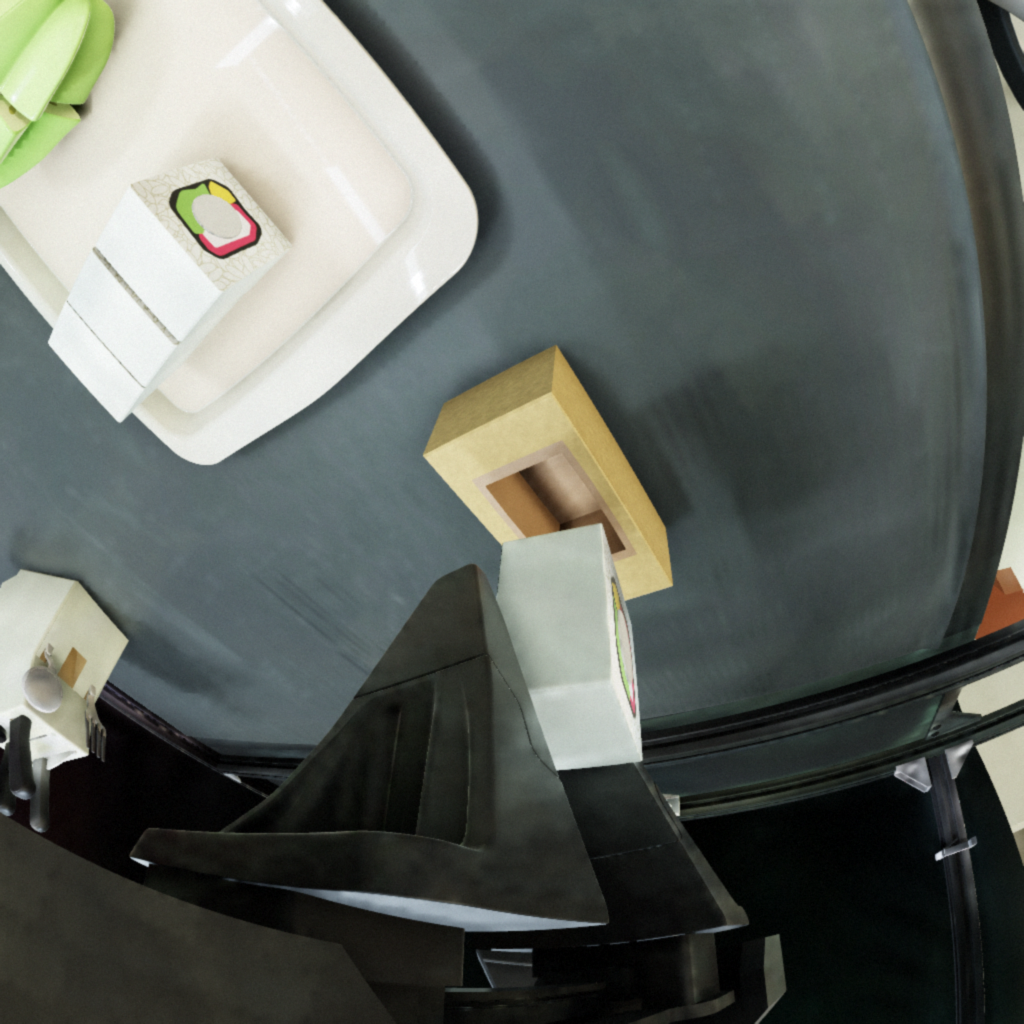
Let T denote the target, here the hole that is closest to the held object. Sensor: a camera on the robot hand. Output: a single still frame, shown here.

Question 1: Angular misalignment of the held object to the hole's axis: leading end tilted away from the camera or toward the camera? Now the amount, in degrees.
Away, 1°
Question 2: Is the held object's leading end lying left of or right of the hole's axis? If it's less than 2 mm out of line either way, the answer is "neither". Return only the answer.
Right
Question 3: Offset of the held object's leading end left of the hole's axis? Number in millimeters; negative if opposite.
-4.6
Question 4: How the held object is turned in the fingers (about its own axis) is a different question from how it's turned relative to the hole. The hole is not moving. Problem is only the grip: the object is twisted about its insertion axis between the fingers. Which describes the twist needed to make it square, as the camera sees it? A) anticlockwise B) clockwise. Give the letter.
A
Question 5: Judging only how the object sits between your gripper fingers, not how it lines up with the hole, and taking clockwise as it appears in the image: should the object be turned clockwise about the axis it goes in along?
No
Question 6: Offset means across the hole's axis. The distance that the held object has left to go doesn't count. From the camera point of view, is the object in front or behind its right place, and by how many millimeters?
In front, 10.8 mm
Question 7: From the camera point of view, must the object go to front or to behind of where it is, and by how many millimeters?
To behind, 10.8 mm
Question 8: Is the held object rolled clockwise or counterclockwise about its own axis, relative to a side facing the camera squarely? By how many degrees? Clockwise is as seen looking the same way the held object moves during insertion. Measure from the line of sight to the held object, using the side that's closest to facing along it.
Counterclockwise, 13°
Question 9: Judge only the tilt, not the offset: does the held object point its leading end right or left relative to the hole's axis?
Left
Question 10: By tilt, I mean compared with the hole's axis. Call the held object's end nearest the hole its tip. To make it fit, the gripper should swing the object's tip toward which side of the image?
Right
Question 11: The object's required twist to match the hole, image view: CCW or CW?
CCW
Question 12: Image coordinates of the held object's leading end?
(573, 586)
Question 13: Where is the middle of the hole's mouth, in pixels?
(559, 519)
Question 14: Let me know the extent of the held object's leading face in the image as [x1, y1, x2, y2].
[502, 519, 631, 637]
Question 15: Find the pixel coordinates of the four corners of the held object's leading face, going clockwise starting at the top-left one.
(502, 539), (601, 519), (631, 624), (551, 637)
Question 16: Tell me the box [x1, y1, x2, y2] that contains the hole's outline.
[483, 452, 627, 572]
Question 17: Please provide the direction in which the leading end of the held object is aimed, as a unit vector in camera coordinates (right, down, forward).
[0.06, -0.67, 0.74]
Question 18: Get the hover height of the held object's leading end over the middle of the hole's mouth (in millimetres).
33.6 mm
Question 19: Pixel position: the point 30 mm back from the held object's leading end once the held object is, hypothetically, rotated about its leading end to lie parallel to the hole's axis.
(567, 703)
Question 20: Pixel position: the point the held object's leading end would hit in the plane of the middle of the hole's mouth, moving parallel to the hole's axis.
(576, 491)
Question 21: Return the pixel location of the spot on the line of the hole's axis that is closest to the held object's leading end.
(552, 612)
